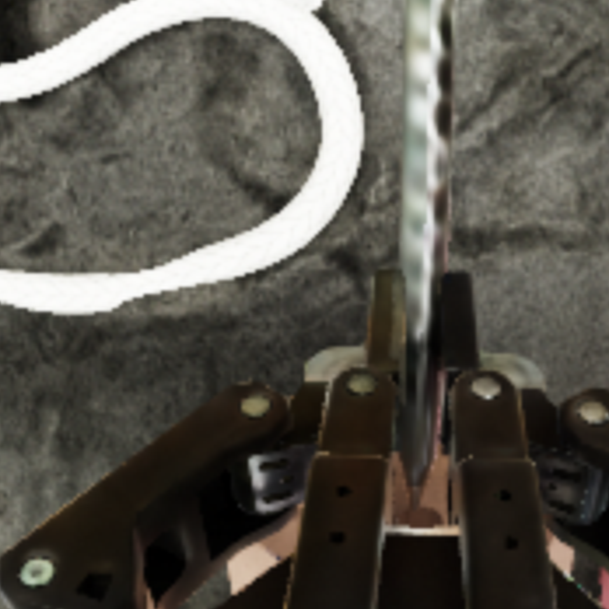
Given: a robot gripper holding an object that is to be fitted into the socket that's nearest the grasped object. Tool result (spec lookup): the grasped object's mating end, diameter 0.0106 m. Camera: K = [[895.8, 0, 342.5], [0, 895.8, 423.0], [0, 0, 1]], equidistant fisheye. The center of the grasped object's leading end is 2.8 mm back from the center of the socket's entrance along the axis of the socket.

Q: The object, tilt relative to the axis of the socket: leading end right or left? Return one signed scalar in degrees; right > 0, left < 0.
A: -1
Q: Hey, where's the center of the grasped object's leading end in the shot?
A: (414, 508)
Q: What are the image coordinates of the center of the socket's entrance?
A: (420, 522)
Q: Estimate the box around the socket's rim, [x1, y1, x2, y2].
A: [396, 506, 443, 538]
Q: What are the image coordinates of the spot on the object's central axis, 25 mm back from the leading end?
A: (417, 429)
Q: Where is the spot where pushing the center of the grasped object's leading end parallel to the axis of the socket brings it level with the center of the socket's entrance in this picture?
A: (414, 516)
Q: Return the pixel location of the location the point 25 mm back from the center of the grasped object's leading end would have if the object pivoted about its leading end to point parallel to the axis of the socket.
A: (415, 429)
